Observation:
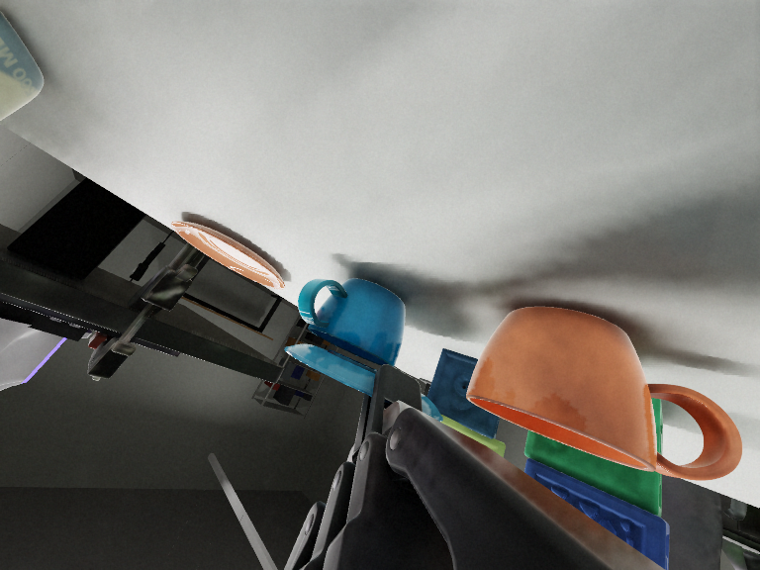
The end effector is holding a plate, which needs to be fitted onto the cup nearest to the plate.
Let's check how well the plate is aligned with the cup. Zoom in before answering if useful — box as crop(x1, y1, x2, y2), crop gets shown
crop(230, 180, 500, 450)
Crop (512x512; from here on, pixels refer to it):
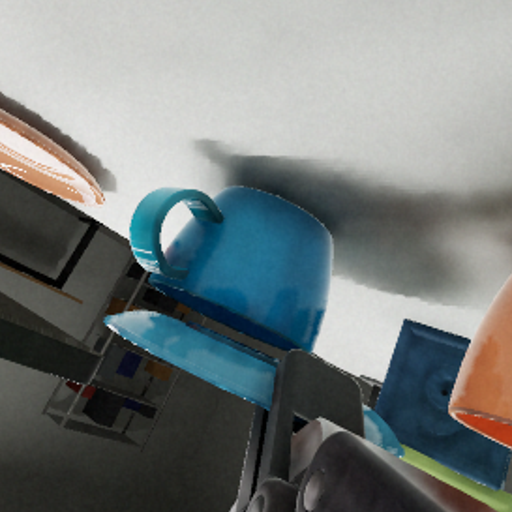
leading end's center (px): (263, 353)
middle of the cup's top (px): (228, 320)
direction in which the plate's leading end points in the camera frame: [0.39, -0.88, 0.28]
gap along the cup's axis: 5.2 mm
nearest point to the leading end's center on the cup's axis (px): (221, 335)
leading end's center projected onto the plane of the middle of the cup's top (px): (270, 338)
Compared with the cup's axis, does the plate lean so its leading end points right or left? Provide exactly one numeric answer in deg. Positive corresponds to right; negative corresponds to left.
-1
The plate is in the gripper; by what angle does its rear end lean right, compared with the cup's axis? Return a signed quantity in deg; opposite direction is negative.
+1
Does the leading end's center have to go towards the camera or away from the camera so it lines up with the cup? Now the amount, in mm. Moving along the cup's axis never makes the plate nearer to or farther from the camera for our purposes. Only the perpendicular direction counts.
Hard to tell from this view: somewhere between 13.0 mm towards and 13.0 mm away. I'd look again from closer, or from another side.
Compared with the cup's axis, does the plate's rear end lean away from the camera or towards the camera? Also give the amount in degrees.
4 deg away
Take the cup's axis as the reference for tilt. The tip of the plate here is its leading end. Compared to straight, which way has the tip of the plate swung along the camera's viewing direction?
Toward the camera
